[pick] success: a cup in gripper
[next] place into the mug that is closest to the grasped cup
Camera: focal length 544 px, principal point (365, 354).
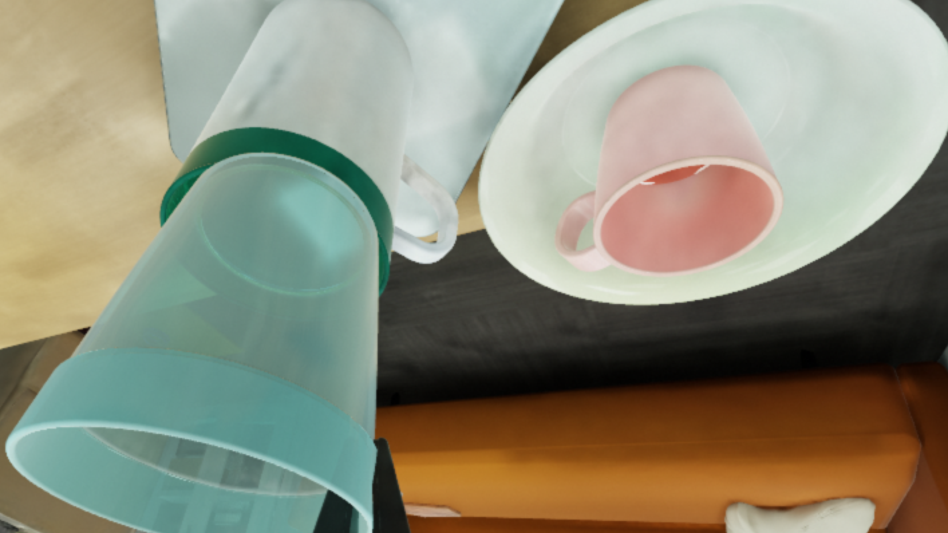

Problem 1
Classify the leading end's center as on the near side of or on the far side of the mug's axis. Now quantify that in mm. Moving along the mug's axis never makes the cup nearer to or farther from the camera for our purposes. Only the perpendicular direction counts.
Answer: Near side, 18.0 mm

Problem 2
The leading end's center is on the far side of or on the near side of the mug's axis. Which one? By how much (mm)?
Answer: Near side, 18.0 mm

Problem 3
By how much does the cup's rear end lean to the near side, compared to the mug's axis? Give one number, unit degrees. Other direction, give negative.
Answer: 4

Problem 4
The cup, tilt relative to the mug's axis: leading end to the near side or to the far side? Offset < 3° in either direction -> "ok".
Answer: Far side
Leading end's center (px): (285, 231)
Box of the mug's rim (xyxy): [165, 169, 384, 319]
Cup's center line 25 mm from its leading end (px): (264, 296)
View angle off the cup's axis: 46°
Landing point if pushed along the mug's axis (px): (288, 223)
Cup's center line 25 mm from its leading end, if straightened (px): (263, 299)
